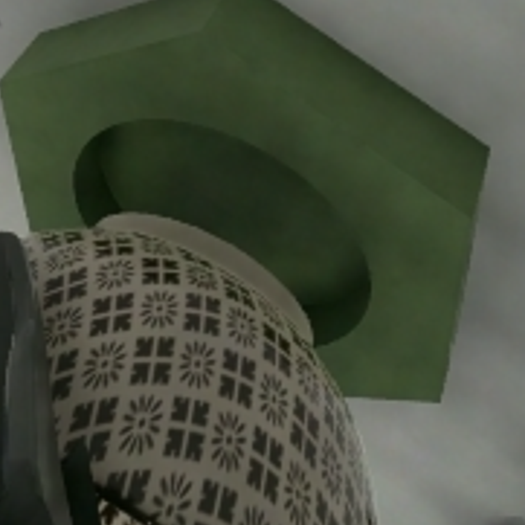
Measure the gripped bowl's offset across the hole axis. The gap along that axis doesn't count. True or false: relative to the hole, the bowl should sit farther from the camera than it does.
True
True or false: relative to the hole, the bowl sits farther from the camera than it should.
False
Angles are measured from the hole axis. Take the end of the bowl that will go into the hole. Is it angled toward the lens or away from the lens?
Toward the lens
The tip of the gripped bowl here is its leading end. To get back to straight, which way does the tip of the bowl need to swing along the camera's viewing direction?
Away from the camera
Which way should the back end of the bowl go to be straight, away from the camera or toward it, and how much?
Toward the camera, 6 degrees.
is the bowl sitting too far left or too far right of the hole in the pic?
too far right
